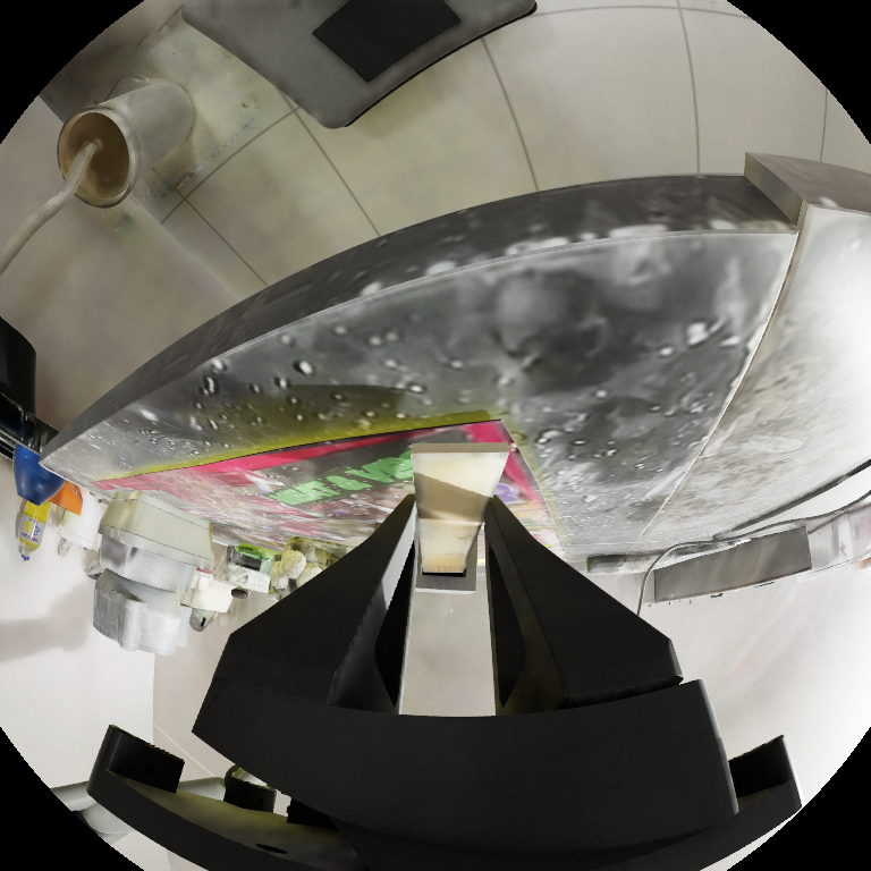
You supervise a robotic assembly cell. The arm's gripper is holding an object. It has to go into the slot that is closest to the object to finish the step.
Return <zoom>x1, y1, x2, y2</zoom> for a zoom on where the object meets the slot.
<zoom>400, 510, 520, 630</zoom>
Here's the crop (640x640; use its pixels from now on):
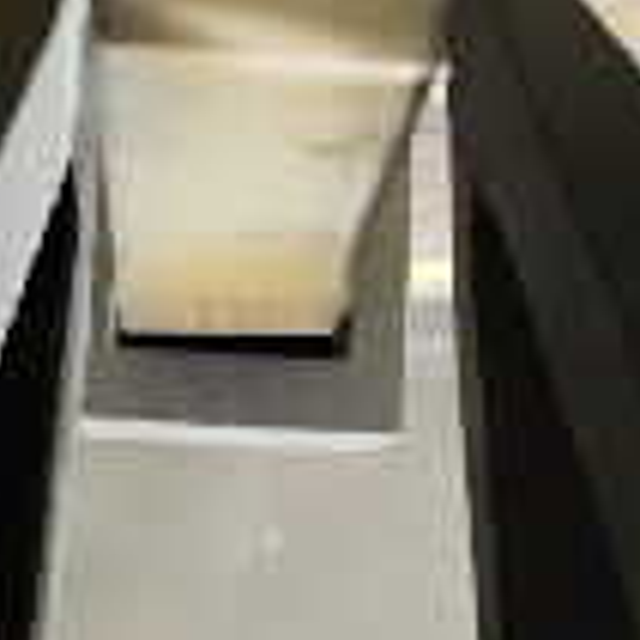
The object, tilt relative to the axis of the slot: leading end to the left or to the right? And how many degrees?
0 deg
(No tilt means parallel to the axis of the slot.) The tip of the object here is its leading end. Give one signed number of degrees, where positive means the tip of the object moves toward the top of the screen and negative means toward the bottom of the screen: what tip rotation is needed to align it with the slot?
6
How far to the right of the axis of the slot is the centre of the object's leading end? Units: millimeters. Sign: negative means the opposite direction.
0
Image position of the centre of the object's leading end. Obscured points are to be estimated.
(227, 320)
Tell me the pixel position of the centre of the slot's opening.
(230, 323)
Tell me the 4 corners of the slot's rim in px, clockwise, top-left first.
(111, 284), (352, 298), (349, 360), (106, 346)
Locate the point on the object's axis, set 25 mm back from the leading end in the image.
(233, 264)
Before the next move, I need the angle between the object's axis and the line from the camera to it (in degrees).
12
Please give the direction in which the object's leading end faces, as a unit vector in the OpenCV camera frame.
[0.00, 0.55, 0.84]
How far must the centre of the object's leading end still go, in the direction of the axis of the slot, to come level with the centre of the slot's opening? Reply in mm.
Can't tell exactly from nearly end-on: roughly 0 to 10 mm. A side view would settle it.
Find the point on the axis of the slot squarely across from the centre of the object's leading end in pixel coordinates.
(230, 320)
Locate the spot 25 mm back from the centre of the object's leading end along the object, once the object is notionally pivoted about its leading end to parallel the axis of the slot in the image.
(233, 293)
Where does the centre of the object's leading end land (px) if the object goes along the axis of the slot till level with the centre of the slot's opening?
(226, 323)
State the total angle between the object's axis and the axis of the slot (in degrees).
6
